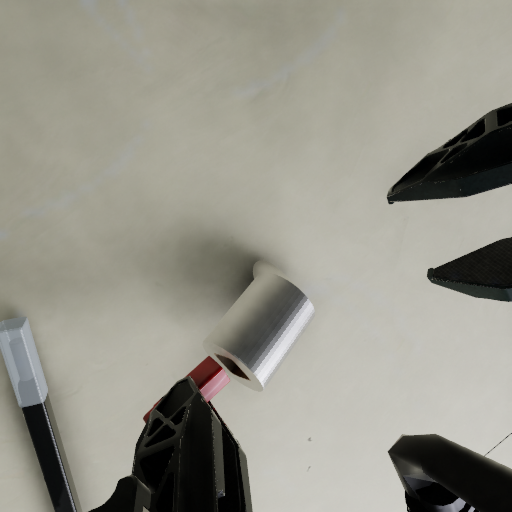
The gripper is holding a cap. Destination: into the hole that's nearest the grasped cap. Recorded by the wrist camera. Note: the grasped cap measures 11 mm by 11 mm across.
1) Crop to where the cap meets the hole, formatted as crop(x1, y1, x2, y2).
crop(170, 310, 270, 410)
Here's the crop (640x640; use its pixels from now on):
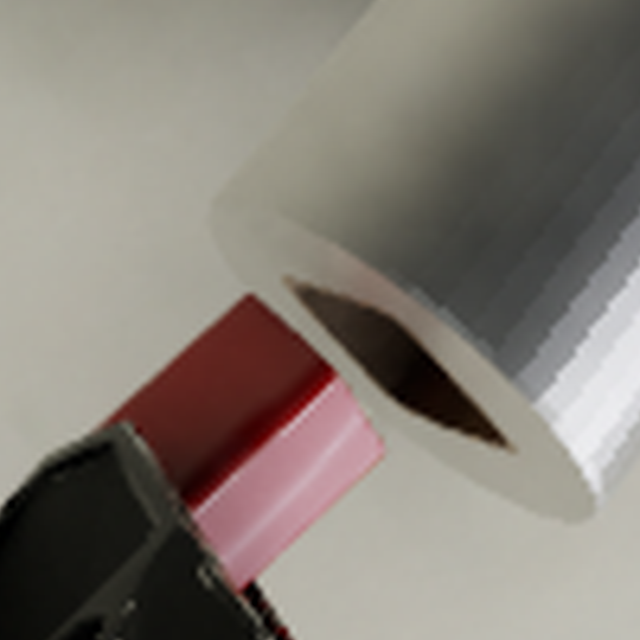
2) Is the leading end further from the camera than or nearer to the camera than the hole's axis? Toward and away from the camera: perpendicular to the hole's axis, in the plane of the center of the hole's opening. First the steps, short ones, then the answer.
Leading end at (318, 370), hole at (397, 364)
Gap along the axis ≈ 4.8 mm
Pushed straight in, it lands at (362, 312)
Its miss has a component of 18.3 px nearer to the camera
Scale that way ≈ 3.52 px/mm
Offset = 18.3 / 3.52 = 5.2 mm
Final answer: Nearer
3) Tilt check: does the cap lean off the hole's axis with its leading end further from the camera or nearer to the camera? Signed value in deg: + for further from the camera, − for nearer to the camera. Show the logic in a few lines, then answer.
If it were straight, the cap would be seen about 78° from end-on
It's seen about 83° from end-on
Its back end leans 83 - 78 = 5° further from the camera, so its leading end points nearer to the camera
Final answer: -5
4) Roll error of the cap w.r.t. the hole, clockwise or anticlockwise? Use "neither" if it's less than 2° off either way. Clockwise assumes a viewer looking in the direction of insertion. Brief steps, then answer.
Across its leading end, its midline runs from (272, 328) to (365, 414)
Matched to the hole, that would run from (283, 344) to (354, 398)
So it's rolled about 17° clockwise
Final answer: Clockwise
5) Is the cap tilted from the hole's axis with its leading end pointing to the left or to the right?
Right
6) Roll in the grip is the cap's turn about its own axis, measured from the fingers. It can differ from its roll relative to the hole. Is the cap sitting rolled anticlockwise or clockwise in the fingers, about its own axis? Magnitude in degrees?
Clockwise, 9°
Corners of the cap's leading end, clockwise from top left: (240, 279), (334, 365), (395, 461), (303, 375)
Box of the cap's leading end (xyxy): [240, 279, 395, 461]
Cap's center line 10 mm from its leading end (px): (201, 478)
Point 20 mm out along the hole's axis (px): (208, 612)
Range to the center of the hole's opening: 18.5 cm
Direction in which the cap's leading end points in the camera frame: [0.72, -0.60, 0.35]
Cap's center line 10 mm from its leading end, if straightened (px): (220, 495)
